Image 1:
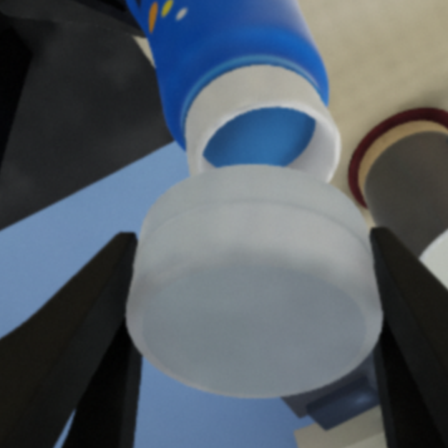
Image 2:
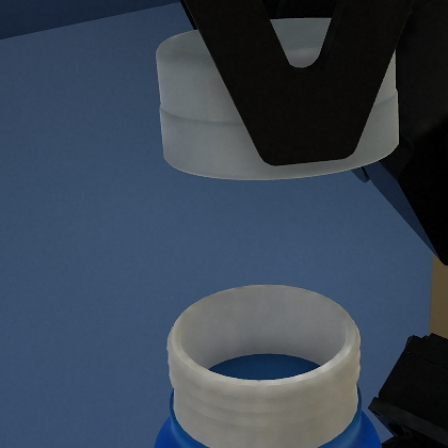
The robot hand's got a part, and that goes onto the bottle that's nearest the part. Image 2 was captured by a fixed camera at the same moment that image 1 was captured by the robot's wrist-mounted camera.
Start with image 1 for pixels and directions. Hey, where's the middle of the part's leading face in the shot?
[254, 250]

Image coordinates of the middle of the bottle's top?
[267, 163]

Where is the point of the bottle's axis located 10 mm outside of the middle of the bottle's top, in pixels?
[276, 190]

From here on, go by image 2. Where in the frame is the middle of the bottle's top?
[263, 331]

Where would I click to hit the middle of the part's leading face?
[280, 149]

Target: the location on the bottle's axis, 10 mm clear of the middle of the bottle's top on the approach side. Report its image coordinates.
[261, 284]

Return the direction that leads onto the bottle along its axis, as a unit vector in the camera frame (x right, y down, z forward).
[0.04, 0.87, 0.49]

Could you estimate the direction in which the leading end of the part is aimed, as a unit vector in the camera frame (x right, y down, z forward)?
[0.07, 0.94, 0.32]

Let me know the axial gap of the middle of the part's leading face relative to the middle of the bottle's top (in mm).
32 mm

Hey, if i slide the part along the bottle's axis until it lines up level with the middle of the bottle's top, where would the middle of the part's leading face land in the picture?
[284, 305]

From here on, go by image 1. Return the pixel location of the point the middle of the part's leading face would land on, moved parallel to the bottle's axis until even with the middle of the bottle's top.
[229, 149]

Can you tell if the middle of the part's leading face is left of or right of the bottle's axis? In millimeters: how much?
Left, 7 mm

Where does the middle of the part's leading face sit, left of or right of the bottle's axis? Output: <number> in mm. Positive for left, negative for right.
7

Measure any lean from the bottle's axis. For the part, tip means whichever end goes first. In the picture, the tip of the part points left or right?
right

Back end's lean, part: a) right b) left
b

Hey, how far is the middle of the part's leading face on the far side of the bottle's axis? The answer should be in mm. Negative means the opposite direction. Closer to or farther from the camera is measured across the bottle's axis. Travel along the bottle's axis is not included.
-7

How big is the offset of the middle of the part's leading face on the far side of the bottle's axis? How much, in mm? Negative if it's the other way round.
-7

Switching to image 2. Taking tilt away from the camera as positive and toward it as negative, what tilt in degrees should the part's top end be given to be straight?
-10°

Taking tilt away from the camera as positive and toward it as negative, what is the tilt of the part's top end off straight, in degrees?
+10°
